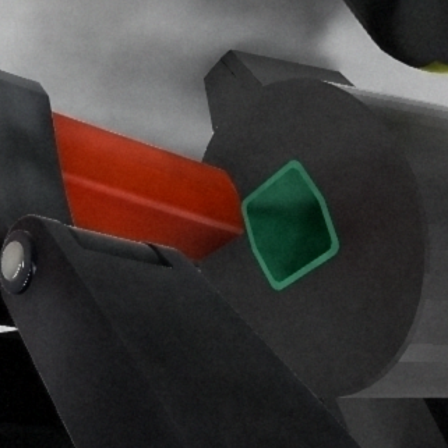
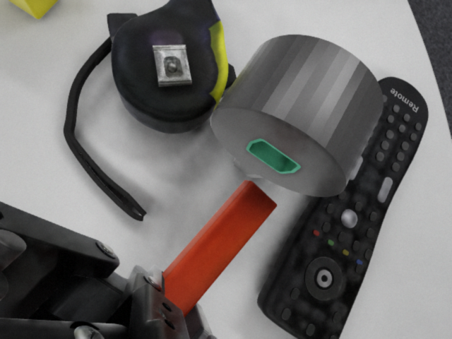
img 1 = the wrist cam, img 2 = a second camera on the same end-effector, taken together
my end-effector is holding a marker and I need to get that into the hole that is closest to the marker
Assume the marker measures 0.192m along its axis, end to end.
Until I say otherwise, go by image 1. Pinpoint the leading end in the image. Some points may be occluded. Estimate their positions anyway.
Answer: [211, 215]
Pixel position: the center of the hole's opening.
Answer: [285, 224]
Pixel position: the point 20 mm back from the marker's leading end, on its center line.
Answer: [147, 196]
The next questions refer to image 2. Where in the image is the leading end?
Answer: [259, 193]
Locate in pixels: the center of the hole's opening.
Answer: [271, 157]
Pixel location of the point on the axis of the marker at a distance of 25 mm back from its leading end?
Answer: [226, 231]
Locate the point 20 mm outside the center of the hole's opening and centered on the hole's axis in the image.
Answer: [252, 190]
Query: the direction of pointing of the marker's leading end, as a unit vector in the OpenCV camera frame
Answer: [0.66, -0.73, 0.20]
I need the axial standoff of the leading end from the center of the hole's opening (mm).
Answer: 18.0 mm
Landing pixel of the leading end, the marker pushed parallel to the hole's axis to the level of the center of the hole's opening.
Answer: [276, 163]
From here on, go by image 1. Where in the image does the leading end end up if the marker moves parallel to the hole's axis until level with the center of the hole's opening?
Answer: [268, 221]
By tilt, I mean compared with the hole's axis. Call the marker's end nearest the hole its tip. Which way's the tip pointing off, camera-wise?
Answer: Away from the camera.
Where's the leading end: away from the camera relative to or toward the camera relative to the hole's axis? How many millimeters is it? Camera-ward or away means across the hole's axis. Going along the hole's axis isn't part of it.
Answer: Away, 5.6 mm
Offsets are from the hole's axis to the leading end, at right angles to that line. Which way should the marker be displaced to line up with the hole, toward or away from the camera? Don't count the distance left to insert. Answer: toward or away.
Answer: toward
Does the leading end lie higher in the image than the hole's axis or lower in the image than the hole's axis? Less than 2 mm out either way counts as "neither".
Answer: neither
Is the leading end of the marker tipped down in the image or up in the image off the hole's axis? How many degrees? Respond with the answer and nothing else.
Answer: Down, 8°
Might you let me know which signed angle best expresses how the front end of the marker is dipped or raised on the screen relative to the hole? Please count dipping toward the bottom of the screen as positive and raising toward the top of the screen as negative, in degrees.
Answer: +8°
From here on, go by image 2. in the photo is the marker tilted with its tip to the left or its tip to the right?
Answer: right
